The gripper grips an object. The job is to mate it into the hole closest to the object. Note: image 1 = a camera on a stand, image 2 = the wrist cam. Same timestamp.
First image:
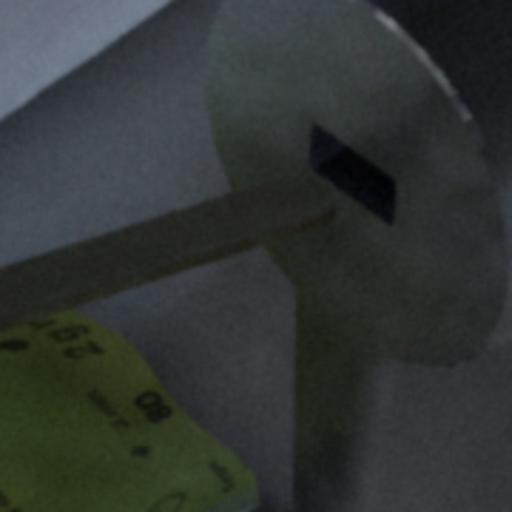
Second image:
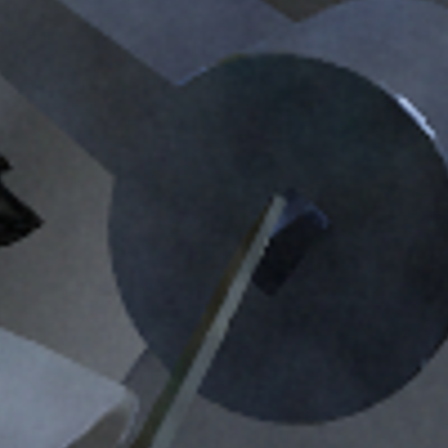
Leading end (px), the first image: (322, 194)
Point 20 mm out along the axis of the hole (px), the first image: (174, 282)
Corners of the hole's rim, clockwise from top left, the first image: (311, 120), (396, 181), (393, 227), (309, 166)
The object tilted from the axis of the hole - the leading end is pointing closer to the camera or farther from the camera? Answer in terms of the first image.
Farther
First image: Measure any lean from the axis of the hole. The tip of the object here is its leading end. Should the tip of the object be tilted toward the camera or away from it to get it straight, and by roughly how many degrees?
Toward the camera, 5°
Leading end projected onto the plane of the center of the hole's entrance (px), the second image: (271, 213)
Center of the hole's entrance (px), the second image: (280, 243)
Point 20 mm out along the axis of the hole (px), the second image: (204, 301)
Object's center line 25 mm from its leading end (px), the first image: (86, 271)
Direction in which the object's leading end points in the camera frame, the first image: [0.80, -0.26, 0.54]
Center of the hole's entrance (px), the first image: (352, 173)
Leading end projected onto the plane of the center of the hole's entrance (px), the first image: (336, 185)
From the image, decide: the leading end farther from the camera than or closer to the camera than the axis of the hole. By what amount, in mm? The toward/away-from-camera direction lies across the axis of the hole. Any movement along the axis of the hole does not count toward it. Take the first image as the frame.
Farther, 3 mm
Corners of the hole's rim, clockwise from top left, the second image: (289, 185), (331, 219), (272, 299), (231, 265)
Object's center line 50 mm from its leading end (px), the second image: (165, 415)
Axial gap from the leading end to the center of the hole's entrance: 2 mm
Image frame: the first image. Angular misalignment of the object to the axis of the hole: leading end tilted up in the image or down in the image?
Down
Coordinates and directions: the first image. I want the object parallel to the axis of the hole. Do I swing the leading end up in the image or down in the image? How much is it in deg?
Up, 11°
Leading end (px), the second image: (265, 217)
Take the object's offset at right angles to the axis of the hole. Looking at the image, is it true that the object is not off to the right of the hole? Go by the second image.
Yes
